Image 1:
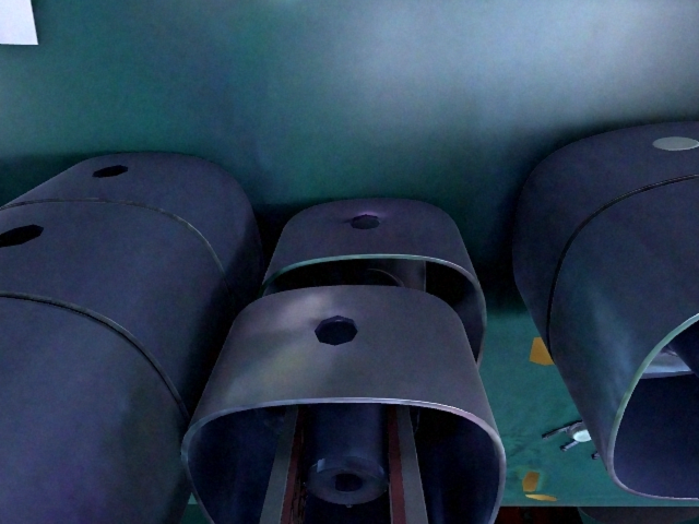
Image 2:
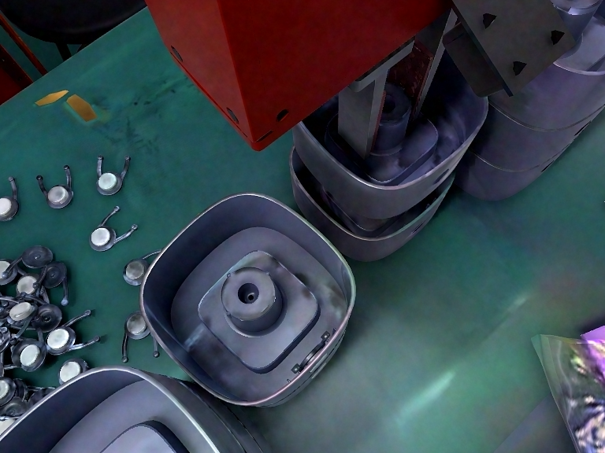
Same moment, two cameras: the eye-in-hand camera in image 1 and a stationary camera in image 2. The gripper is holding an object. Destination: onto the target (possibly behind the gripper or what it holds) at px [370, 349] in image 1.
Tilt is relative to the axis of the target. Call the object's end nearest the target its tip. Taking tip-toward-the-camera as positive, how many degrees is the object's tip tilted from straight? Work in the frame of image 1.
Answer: -1.9 degrees

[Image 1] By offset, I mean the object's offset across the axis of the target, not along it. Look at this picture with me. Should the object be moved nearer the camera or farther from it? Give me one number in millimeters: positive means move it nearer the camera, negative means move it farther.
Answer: +5.3 mm

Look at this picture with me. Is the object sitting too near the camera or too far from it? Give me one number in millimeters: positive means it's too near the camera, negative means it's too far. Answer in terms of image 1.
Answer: -5.3 mm

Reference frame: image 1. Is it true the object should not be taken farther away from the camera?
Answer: Yes

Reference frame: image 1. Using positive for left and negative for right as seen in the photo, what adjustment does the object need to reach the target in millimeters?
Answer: -7.1 mm

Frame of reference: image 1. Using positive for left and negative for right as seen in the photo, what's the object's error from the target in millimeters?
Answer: +7.1 mm

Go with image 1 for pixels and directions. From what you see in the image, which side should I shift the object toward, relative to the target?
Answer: The right
